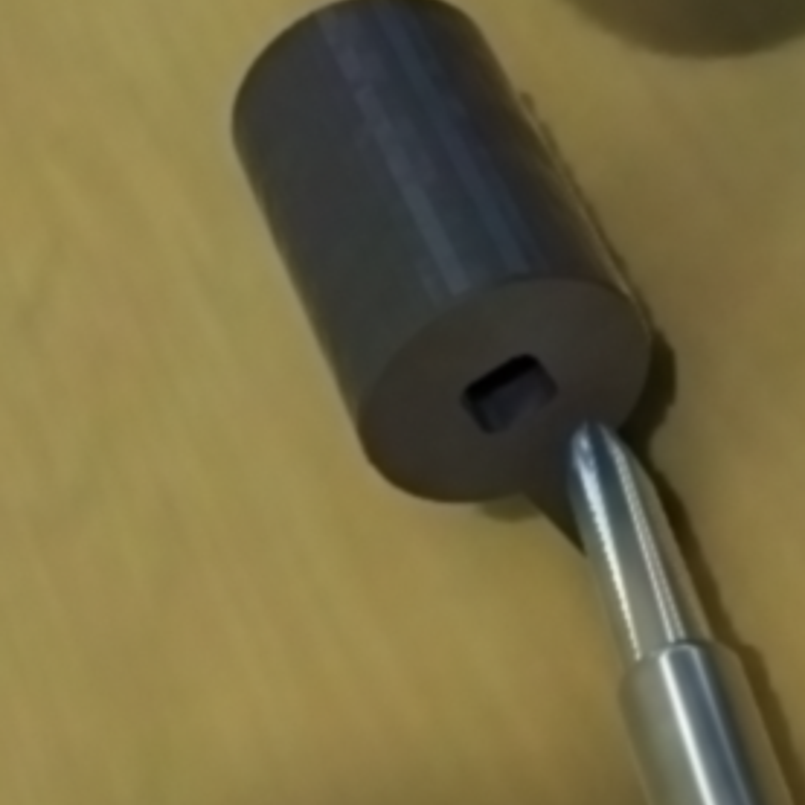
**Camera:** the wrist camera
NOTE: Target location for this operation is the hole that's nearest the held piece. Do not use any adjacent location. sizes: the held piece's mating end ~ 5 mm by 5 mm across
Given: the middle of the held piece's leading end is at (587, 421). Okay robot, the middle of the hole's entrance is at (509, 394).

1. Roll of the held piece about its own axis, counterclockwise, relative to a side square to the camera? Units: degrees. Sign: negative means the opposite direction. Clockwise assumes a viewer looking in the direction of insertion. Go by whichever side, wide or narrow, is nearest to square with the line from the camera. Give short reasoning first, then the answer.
Across its leading end, its midline runs from (571, 430) to (603, 413)
Square to the camera, that would run from (569, 428) to (605, 415)
So it's rolled about 14° counterclockwise
Answer: 14
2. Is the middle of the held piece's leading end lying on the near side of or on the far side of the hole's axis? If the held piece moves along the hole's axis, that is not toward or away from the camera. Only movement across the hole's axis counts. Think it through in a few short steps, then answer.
Leading end at (587, 421), hole at (509, 394)
Gap along the axis ≈ 2.6 mm
Pushed straight in, it lands at (573, 395)
Its miss has a component of 29.9 px to the far side
Scale that way ≈ 9.95 px/mm
Offset = 29.9 / 9.95 = 3.0 mm
Answer: far side
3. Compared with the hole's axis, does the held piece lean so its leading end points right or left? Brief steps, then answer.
Leading end at (587, 421)
20 mm back along its center line: (669, 659)
If it were straight, that would be at (705, 650)
The difference has a component of 36.6 px left
At about 16.74 px/mm, that's 36.6 / 16.74 = 2.2 mm
Its back end leans asin(2.2 / 20) = 6° that way, so its leading end points right
Answer: right
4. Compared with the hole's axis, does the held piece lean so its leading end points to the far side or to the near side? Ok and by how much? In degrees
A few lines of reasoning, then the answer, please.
If it were straight, the held piece would be seen about 50° from end-on
It's seen about 49° from end-on
Its back end leans 50 - 49 = 1° to the near side, so its leading end points to the far side
Answer: far side, 1°
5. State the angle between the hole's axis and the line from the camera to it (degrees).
49°
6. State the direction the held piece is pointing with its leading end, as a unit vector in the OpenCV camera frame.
[-0.27, -0.65, 0.71]
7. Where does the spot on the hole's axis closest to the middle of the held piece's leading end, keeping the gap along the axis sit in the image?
(522, 421)
